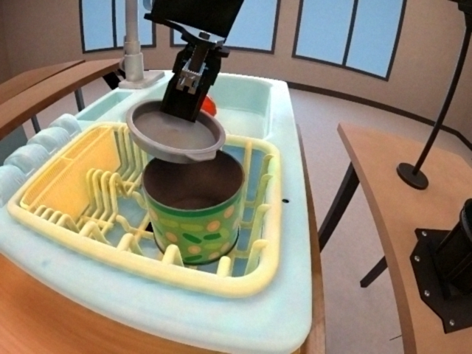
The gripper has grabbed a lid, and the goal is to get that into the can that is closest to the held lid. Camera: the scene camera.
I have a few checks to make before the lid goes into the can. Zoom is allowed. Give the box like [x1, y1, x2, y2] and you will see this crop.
[60, 10, 300, 250]
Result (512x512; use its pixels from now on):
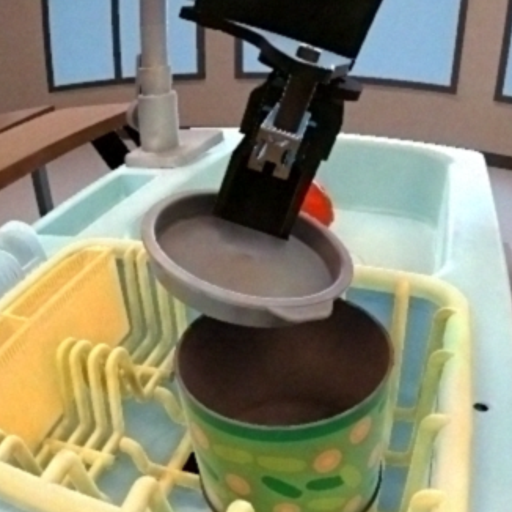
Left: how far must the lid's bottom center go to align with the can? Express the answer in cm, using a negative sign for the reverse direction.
-1.04
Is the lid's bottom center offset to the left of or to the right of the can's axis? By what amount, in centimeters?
Left, 1.04 cm
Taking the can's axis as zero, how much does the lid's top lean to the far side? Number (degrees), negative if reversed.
-4
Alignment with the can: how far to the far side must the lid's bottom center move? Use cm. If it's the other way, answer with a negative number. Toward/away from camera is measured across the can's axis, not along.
-2.42
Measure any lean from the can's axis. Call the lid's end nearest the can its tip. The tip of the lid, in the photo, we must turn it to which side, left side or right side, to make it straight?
right
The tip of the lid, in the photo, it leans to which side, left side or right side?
left
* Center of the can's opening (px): (283, 347)
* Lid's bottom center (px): (242, 265)
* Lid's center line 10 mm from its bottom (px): (250, 238)
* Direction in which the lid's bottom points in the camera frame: [-0.37, 0.72, 0.58]
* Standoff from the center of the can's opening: 1.42 cm
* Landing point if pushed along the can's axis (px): (245, 304)
